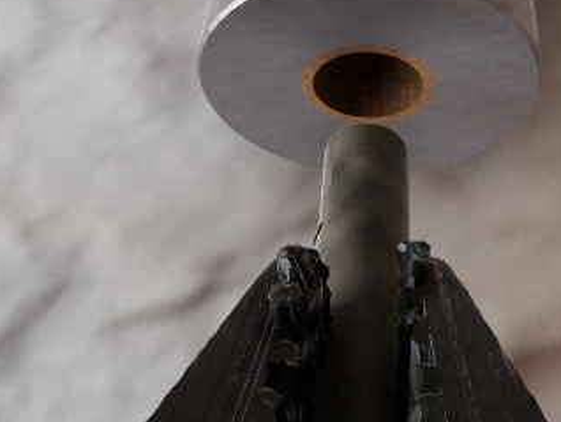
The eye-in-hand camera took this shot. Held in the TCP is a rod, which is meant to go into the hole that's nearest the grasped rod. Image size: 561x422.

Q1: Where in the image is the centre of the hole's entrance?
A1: x=367, y=86
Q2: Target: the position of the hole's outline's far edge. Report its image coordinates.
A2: x=366, y=117
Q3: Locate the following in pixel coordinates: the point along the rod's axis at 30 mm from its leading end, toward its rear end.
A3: x=360, y=350
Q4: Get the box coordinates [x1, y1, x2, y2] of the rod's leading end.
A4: [325, 120, 408, 181]
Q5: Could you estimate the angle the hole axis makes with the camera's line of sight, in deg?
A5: 54 degrees
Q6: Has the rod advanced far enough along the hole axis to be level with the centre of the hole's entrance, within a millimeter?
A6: No
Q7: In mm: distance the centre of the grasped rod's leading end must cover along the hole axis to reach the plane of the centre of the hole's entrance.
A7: 10.8 mm
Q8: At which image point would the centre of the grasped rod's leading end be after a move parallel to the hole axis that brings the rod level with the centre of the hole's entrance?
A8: x=369, y=84
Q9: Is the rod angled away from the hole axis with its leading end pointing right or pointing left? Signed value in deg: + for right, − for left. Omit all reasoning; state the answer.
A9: 0
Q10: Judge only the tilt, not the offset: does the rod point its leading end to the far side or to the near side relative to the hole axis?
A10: Far side
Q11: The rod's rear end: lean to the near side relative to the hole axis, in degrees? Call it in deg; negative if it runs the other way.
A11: 14
